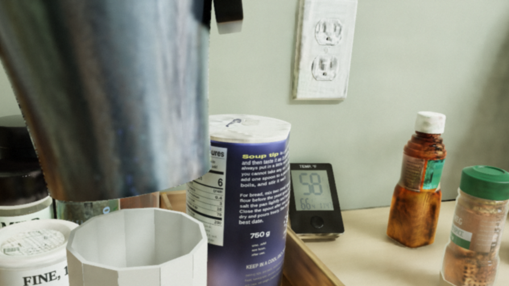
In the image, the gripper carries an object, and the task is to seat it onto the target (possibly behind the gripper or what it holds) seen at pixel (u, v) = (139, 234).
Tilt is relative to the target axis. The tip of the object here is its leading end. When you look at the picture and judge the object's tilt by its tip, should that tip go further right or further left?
The tip should go further left.
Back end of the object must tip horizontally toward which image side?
Right
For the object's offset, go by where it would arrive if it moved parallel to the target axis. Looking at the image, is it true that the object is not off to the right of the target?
Yes
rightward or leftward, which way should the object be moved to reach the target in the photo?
rightward
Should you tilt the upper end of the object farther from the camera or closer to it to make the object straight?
closer
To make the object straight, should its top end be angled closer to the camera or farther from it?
It should be angled closer to the camera.
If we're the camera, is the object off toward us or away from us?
away from us
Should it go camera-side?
Yes.
